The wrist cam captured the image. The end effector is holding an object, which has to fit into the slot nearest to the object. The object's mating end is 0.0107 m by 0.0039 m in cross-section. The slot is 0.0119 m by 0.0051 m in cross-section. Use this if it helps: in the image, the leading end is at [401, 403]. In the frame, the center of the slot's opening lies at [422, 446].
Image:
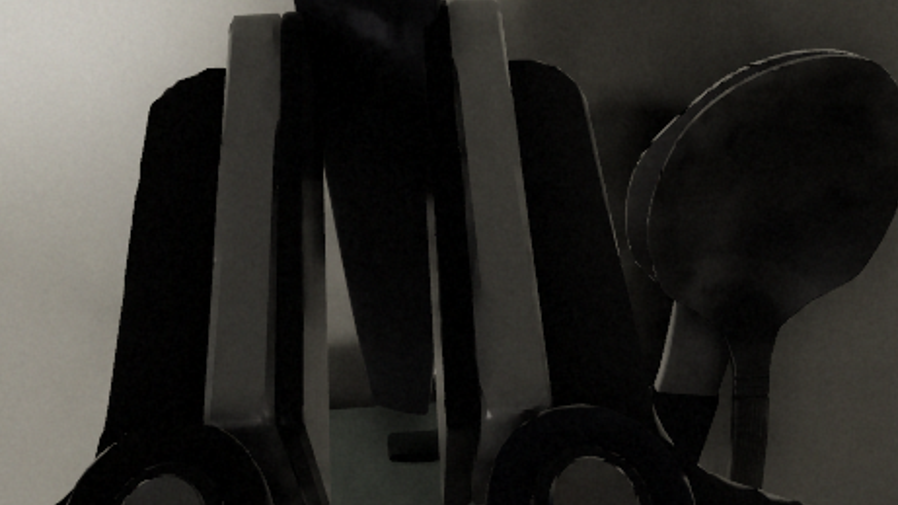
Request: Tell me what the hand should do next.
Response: Twist the object 16° anticlockwise, as seen from its back end. Shift the object 3 mm to the right and 7 mm toward the viewer. Then guide it straight in.
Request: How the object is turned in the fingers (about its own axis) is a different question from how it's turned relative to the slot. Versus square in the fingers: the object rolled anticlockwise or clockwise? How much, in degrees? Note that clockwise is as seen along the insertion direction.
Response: Clockwise, 15°
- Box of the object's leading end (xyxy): [374, 388, 430, 417]
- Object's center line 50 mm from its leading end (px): [392, 274]
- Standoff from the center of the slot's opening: 1 mm
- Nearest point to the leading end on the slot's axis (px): [422, 444]
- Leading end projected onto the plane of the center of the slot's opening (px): [402, 405]
